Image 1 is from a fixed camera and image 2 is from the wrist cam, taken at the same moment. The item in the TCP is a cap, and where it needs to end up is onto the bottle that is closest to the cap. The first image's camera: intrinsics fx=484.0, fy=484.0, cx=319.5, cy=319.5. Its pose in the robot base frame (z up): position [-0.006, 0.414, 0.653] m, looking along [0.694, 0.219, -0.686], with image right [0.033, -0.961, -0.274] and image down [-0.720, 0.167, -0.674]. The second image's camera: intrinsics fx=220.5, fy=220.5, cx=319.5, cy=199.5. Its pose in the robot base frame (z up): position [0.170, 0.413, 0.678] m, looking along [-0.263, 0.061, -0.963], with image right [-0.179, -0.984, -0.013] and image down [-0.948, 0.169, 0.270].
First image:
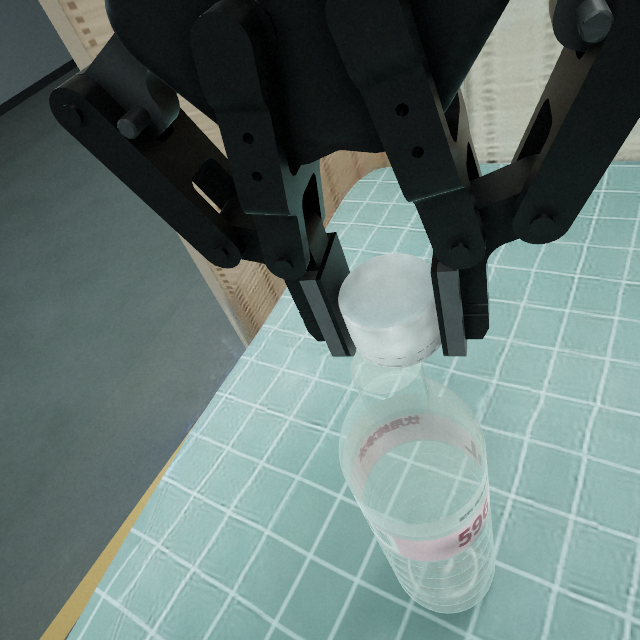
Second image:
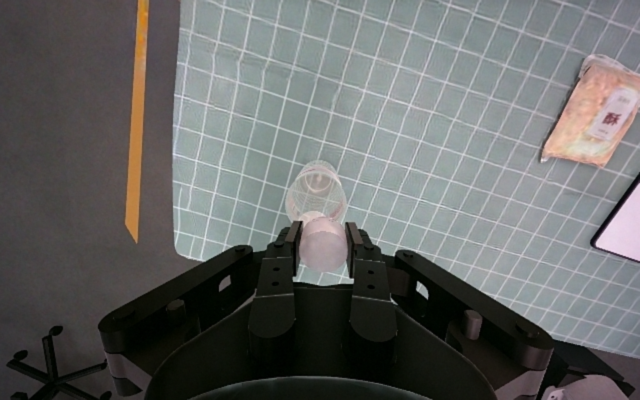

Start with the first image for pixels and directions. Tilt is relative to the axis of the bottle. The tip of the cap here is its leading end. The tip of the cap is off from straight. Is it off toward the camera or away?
away
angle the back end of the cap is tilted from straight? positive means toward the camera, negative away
+4°
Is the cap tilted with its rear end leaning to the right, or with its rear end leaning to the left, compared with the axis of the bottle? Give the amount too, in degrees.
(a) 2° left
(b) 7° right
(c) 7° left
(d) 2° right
a
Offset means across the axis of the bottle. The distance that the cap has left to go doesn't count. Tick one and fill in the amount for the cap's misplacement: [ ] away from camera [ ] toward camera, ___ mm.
Toward camera, 2.3 mm
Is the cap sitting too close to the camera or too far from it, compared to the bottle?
Too close
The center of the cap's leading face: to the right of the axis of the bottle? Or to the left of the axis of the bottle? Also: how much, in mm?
7.7 mm right
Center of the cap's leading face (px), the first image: (399, 329)
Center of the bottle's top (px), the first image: (385, 363)
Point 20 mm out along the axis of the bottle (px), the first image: (374, 327)
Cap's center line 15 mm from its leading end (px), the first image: (390, 300)
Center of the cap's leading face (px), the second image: (323, 236)
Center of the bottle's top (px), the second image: (313, 226)
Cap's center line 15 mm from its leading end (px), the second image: (323, 247)
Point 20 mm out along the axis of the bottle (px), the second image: (312, 237)
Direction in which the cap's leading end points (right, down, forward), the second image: [0.03, -0.34, 0.94]
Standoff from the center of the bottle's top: 18.2 mm
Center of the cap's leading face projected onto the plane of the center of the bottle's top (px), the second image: (323, 226)
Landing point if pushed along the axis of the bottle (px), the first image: (407, 363)
